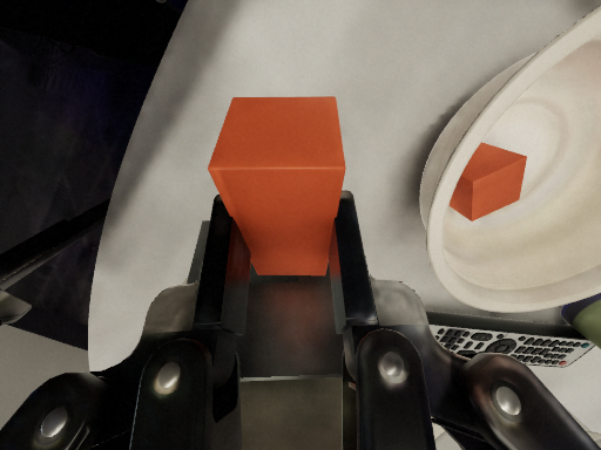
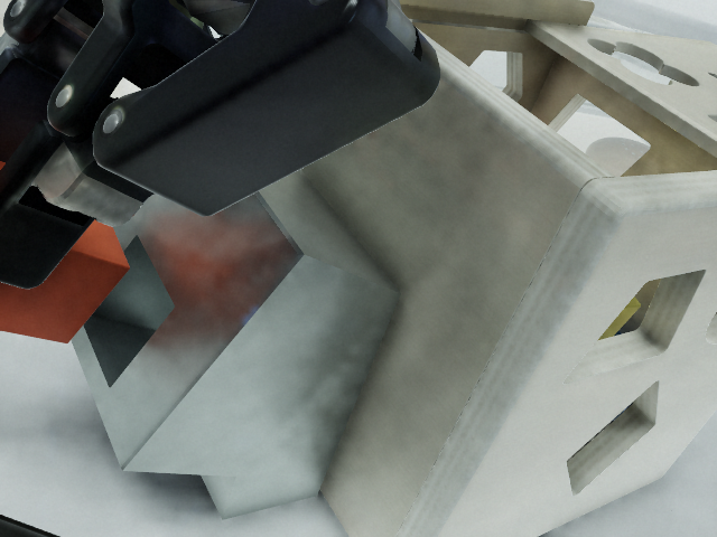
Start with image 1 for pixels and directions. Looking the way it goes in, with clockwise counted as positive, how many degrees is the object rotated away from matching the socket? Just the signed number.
+3
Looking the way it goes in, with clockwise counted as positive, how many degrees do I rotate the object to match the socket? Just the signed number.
-3
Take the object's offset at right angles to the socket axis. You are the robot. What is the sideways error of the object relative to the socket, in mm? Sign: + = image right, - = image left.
+12.5 mm
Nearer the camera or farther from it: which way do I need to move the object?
Farther from it.
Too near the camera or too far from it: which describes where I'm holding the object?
Too near the camera.
